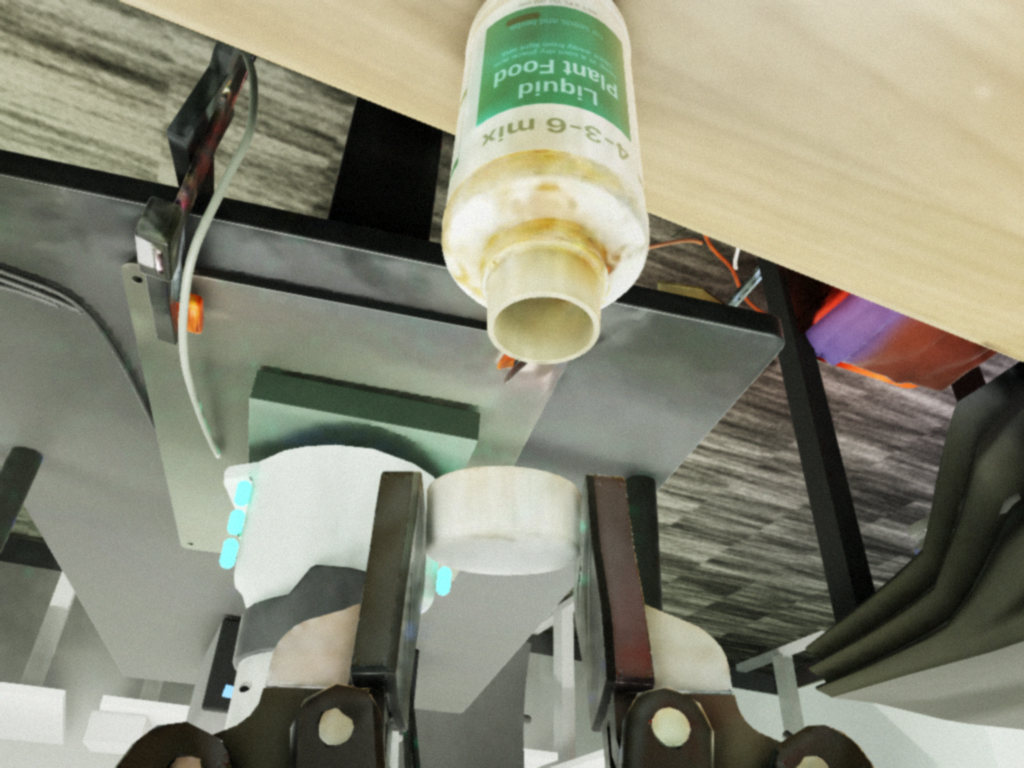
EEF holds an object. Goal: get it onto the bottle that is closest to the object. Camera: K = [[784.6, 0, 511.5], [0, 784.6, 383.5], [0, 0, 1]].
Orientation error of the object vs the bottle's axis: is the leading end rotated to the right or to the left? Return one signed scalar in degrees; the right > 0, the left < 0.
-1
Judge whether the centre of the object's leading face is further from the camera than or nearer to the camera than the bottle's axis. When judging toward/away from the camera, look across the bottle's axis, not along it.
Further
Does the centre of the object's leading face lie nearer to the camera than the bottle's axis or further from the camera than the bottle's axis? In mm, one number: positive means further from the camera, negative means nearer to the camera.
9.3
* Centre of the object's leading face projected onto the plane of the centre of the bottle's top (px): (509, 360)
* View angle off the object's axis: 70 degrees
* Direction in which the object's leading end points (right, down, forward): [0.02, -0.88, 0.47]
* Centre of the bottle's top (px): (543, 331)
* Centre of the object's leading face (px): (503, 493)
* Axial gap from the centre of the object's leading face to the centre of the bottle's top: 29.5 mm
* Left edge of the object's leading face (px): (427, 492)
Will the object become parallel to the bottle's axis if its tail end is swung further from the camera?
No
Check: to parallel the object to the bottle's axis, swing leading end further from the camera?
Yes
